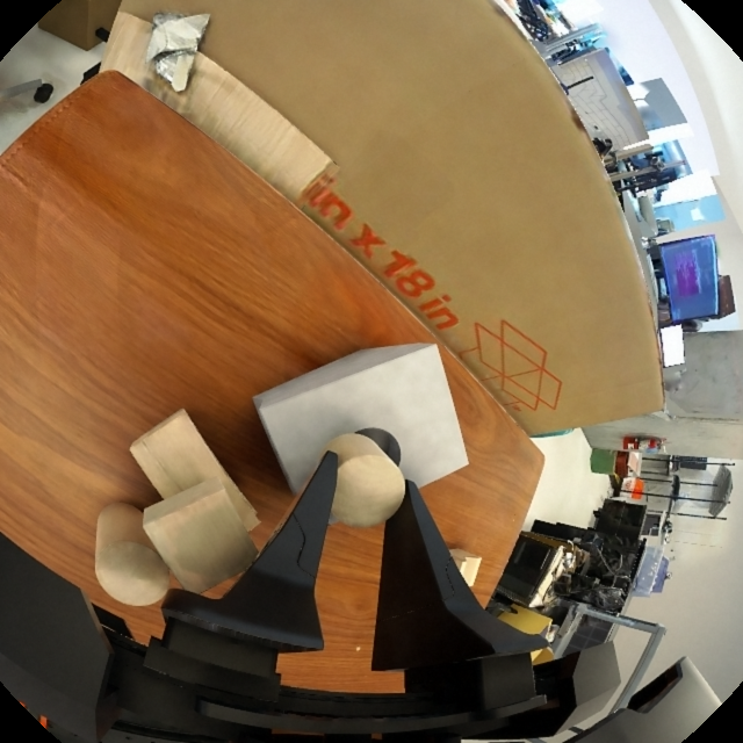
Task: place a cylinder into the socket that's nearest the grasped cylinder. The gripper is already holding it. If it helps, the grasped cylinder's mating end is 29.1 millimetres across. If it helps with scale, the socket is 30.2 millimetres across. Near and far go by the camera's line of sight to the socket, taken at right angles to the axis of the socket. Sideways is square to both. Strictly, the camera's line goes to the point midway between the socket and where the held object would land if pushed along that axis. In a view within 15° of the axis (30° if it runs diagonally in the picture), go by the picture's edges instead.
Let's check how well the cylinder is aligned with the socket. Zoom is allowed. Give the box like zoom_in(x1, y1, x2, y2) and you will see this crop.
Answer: zoom_in(270, 340, 470, 540)
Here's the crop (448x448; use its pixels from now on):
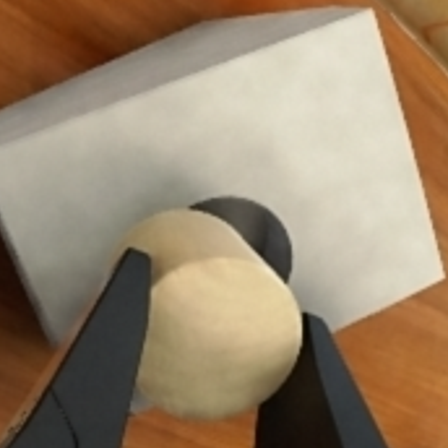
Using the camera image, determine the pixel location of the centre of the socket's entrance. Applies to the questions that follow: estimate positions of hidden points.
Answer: [223, 265]
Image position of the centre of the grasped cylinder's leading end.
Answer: [179, 279]
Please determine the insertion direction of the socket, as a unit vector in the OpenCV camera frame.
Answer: [-0.24, -0.10, 0.97]
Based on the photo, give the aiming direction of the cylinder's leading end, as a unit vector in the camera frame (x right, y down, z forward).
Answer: [-0.26, -0.07, 0.96]
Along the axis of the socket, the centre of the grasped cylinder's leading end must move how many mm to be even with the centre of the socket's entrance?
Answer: 8 mm
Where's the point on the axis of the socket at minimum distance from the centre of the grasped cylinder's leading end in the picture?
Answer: [233, 279]
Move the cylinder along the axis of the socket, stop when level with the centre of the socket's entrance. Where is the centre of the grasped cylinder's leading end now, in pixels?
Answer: [172, 265]
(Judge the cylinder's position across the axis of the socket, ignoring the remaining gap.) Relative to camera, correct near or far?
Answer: Far
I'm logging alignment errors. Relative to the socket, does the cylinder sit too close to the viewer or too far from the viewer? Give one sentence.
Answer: It sits too close to the viewer.
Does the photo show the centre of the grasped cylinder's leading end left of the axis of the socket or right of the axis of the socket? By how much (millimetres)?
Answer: 9 mm left
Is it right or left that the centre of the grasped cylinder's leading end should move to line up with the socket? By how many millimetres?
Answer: 9 mm right
